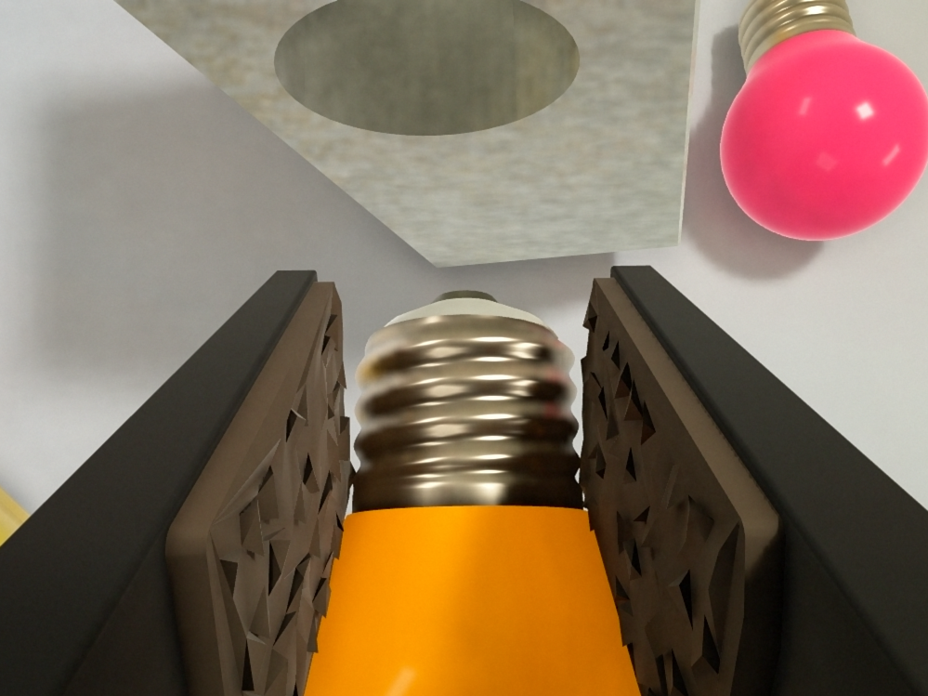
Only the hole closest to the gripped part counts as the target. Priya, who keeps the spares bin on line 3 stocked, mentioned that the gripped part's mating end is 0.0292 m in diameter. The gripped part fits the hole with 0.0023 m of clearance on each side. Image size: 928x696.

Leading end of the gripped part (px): (464, 295)
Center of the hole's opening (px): (428, 74)
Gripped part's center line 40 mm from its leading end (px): (470, 662)
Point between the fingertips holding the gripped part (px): (465, 389)
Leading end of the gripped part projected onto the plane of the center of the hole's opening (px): (458, 97)

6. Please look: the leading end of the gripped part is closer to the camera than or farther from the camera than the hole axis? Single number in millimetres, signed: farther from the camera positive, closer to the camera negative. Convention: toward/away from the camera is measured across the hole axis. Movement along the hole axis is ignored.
6

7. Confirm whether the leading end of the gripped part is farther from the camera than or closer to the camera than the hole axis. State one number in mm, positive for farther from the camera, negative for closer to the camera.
6

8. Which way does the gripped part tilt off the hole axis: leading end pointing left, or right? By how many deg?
Right, 1 degree

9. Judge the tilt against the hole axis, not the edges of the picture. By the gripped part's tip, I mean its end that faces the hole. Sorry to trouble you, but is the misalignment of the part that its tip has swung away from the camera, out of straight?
Yes

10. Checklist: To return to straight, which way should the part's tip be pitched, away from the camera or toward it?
The tip should be pitched 8° toward the camera.

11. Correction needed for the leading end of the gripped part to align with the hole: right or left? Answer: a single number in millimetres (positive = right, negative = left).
-3

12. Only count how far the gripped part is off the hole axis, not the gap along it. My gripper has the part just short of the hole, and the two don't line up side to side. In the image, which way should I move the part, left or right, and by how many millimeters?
Left, 3 mm
